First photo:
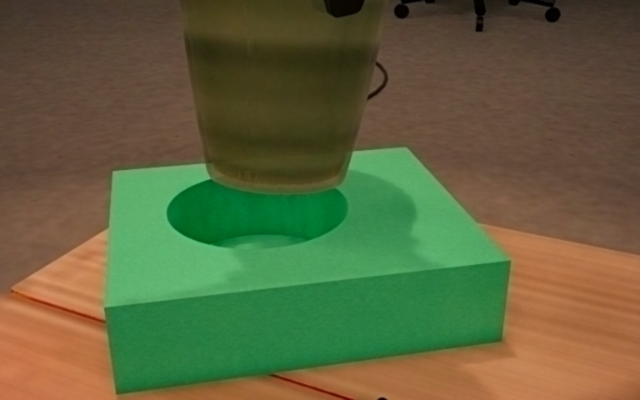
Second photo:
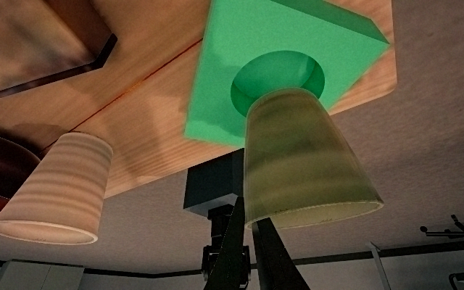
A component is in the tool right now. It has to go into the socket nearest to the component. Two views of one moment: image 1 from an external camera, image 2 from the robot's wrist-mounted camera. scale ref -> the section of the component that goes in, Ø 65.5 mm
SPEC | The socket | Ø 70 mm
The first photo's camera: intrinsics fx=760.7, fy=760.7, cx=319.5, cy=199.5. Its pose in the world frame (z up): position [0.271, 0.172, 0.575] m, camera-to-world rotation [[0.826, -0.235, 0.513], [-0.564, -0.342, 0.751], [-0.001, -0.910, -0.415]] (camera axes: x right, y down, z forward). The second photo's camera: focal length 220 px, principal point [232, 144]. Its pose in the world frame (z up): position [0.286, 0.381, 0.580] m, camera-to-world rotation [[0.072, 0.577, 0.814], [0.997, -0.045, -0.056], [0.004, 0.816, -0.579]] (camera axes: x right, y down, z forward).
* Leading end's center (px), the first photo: [276, 178]
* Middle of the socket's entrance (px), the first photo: [258, 206]
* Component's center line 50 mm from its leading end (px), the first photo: [281, 49]
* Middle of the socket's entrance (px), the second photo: [276, 93]
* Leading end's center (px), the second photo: [280, 110]
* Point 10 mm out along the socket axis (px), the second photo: [278, 102]
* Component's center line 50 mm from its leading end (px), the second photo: [296, 170]
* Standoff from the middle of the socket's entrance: 8.1 mm
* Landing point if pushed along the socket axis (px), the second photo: [279, 102]
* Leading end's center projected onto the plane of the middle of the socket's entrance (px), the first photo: [276, 197]

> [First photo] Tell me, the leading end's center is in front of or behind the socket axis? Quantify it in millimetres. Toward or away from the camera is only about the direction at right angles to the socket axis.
Behind, 8.2 mm

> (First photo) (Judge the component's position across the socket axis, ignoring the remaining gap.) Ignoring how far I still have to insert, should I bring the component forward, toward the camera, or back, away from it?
I should bring it forward.

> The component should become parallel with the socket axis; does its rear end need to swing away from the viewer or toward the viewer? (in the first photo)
Toward

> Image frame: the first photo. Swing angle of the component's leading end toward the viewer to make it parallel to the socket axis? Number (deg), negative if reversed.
-9

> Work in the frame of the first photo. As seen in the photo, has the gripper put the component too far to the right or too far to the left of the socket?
It has put it too far to the right.

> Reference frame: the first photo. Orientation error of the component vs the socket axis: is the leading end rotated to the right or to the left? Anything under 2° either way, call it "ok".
Left
